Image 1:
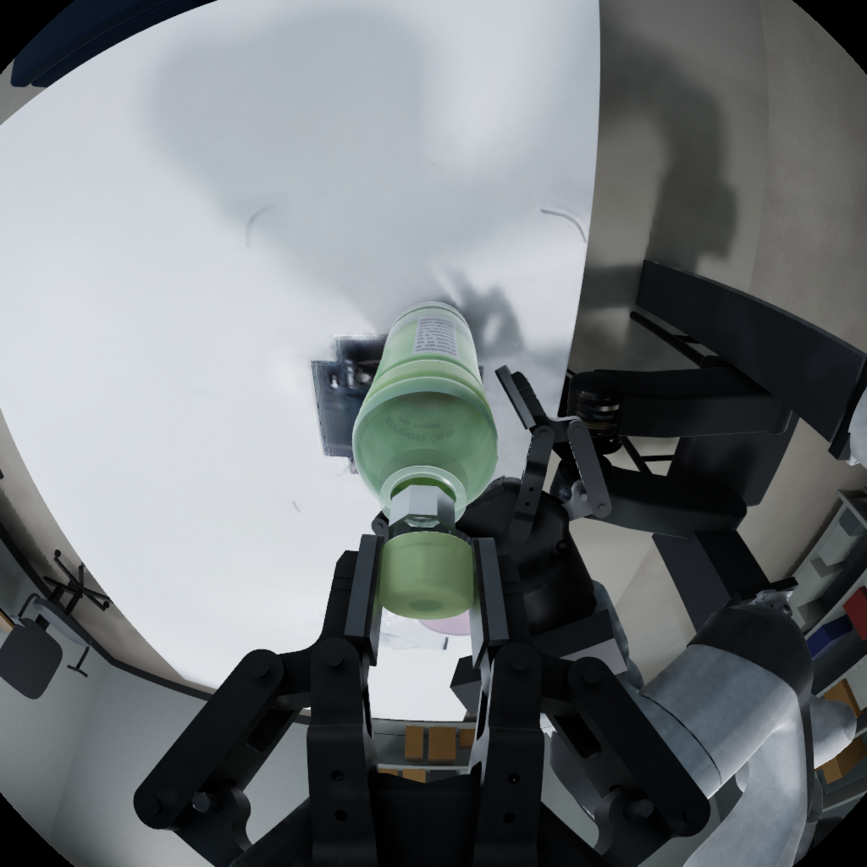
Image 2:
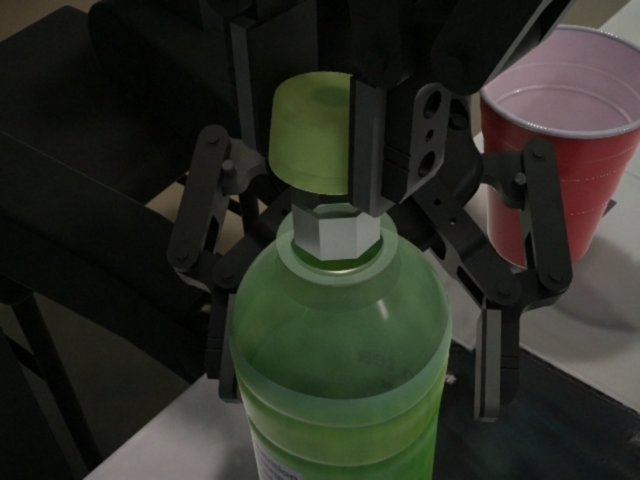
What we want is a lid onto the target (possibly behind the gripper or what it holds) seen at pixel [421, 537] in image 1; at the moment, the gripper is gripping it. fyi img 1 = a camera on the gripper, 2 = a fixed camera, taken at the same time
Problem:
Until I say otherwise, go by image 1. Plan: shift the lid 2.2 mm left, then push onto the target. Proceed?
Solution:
Not yet. Tilt the lid's rear end 11.5 deg to the near side, pivoting on its leading end. Then make that move, and guide it straight on.
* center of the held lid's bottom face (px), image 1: (427, 554)
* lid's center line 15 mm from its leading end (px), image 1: (426, 597)
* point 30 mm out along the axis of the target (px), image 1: (417, 613)
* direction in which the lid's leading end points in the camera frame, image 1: [0.01, -0.69, 0.73]
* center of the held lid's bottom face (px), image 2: (327, 161)
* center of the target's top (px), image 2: (334, 187)
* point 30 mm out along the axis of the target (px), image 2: (331, 90)
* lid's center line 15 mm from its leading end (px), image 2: (332, 107)
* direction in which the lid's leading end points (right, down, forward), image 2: [-0.09, 0.80, 0.60]
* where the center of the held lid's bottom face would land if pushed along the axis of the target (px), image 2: (328, 184)
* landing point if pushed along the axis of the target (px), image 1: (427, 538)
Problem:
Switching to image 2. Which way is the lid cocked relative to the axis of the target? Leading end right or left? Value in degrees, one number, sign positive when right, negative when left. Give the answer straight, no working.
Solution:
-7.4
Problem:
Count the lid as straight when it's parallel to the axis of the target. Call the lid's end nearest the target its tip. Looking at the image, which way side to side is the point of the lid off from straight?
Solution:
Left
